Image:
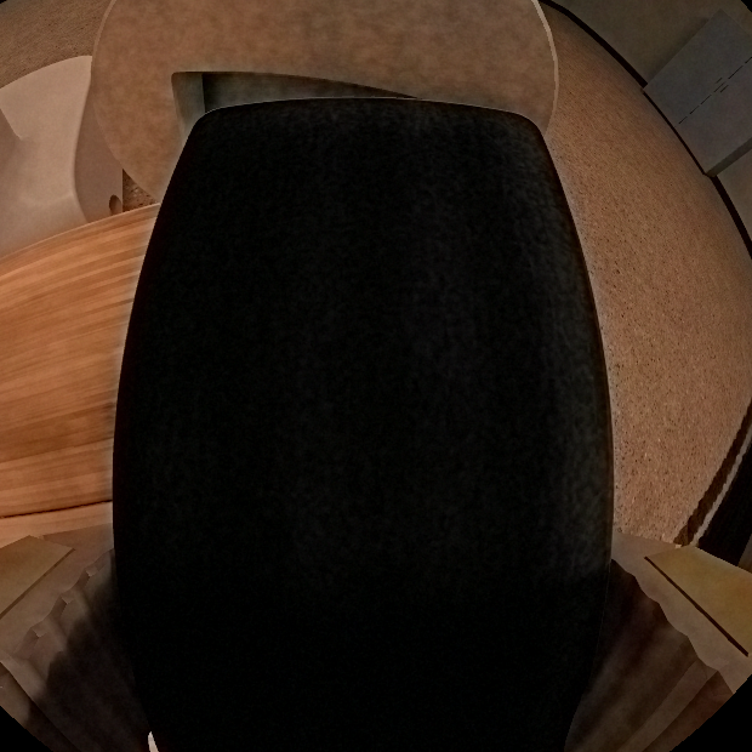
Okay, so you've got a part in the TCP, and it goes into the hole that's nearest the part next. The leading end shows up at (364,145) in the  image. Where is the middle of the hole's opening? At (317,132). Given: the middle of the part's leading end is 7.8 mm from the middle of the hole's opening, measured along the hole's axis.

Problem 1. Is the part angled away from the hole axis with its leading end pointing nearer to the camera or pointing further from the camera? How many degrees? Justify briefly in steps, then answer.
If it were straight, the part would be seen about 41° from end-on
It's seen about 42° from end-on
Its tail end leans 42 - 41 = 1° further from the camera, so its leading end points nearer to the camera
=> nearer, 1°

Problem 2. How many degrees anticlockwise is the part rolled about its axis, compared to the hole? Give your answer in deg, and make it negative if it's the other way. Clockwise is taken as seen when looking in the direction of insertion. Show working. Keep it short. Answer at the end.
Across its leading end, its midline runs from (224,154) to (504,156)
Matched to the hole, that would run from (218,129) to (491,177)
So it's rolled about 14° anticlockwise
=> 14

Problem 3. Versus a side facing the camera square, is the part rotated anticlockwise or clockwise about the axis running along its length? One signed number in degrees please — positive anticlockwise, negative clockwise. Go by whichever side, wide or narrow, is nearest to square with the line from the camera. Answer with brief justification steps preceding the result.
Across its leading end, its midline runs from (224,154) to (504,156)
Square to the camera, that would run from (224,153) to (504,157)
So it's rolled about 1° anticlockwise
=> 1

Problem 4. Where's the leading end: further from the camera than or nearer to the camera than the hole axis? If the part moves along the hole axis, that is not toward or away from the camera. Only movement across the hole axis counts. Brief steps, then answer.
Leading end at (364,145), hole at (317,132)
Gap along the axis ≈ 7.8 mm
Pushed straight in, it lands at (364,122)
Its miss has a component of 11.8 px nearer to the camera
Scale that way ≈ 3.54 px/mm
Offset = 11.8 / 3.54 = 3.3 mm
=> nearer

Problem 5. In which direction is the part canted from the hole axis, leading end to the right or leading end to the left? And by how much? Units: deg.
right, 1°

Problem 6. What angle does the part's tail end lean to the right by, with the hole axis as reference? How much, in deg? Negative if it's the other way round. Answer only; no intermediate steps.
-1

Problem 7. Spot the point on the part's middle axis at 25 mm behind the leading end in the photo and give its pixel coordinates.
(362,252)

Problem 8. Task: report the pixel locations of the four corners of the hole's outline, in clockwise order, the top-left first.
(169,72), (476,115), (426,194), (186,167)

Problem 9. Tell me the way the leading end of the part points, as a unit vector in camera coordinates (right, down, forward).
[0.02, -0.96, 0.28]

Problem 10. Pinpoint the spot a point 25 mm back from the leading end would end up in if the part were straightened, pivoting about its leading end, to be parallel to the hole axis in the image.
(365,251)
